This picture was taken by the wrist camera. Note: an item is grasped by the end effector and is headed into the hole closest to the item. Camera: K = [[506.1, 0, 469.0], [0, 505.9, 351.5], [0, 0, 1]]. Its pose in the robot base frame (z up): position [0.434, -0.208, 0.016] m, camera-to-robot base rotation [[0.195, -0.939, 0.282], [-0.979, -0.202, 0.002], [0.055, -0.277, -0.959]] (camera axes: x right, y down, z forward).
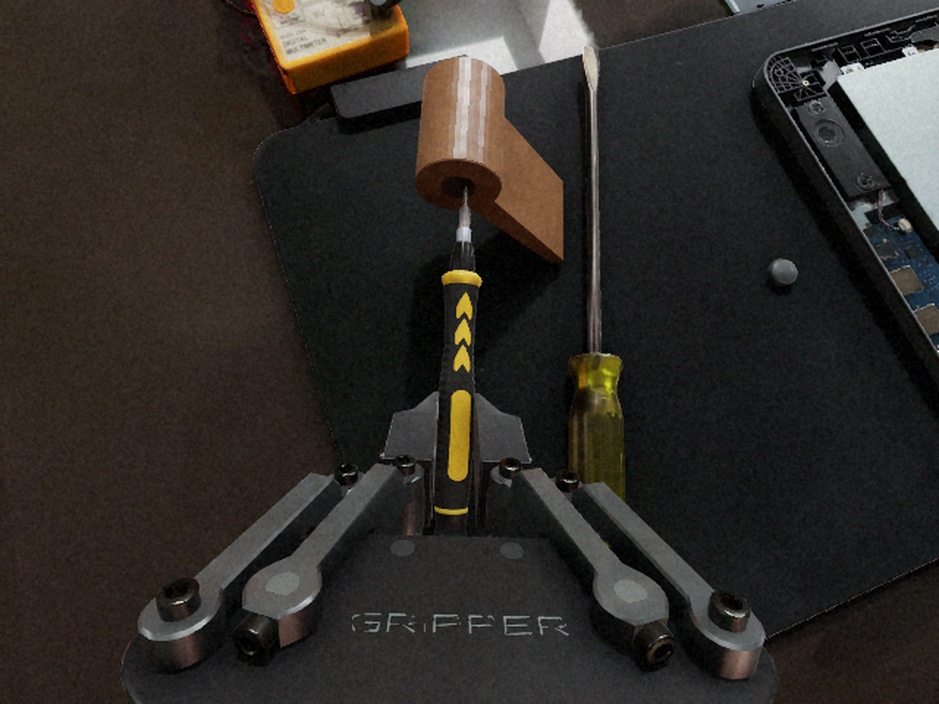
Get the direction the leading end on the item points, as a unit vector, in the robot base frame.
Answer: [0.97, 0.16, 0.20]
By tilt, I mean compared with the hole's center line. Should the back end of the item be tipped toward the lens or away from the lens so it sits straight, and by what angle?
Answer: Toward the lens, 12°
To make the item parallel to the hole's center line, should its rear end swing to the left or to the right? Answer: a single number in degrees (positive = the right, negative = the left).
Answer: -1
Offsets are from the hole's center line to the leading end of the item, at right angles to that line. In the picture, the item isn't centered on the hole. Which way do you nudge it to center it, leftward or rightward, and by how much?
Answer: Leftward, 2.9 mm
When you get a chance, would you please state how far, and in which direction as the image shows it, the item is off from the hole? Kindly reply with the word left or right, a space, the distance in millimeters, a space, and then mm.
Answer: right 2.9 mm
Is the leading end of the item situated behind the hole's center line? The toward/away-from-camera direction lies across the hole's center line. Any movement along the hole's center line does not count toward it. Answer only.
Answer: no
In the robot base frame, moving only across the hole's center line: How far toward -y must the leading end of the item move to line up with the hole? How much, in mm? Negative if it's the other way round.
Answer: -2.9
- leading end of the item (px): (466, 186)
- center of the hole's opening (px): (458, 187)
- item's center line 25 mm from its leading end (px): (463, 251)
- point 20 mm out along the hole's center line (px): (455, 234)
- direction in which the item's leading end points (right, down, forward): [0.04, -1.00, 0.08]
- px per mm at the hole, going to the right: 2.6
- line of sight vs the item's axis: 67°
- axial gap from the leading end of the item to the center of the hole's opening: 0.9 mm
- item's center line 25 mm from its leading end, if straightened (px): (462, 246)
